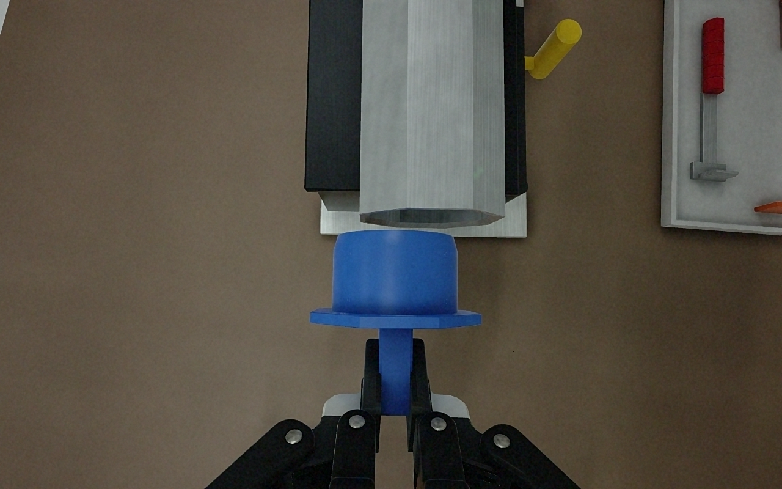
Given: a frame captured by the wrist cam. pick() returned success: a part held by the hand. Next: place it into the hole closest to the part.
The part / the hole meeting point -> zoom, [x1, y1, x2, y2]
[190, 109, 570, 489]
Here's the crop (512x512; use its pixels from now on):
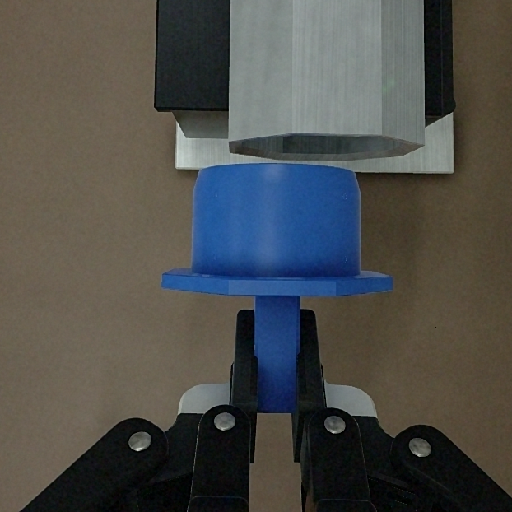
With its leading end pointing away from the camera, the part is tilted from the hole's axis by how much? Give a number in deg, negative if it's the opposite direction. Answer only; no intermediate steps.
1
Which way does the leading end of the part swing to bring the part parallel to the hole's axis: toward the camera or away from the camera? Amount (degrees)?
1° toward
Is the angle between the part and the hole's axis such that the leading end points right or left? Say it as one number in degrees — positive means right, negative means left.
0
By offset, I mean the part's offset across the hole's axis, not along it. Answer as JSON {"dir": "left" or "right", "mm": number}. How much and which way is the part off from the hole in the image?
{"dir": "left", "mm": 13.5}
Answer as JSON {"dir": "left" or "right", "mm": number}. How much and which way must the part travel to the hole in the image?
{"dir": "right", "mm": 13.5}
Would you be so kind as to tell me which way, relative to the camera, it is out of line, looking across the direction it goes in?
Toward the camera
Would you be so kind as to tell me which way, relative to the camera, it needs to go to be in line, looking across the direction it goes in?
Away from the camera
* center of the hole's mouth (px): (321, 149)
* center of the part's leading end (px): (277, 172)
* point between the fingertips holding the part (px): (274, 334)
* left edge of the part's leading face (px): (199, 171)
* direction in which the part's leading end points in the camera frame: [0.01, -1.00, 0.09]
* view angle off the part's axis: 84°
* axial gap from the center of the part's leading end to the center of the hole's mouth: 8.4 mm
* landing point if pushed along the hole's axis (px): (277, 144)
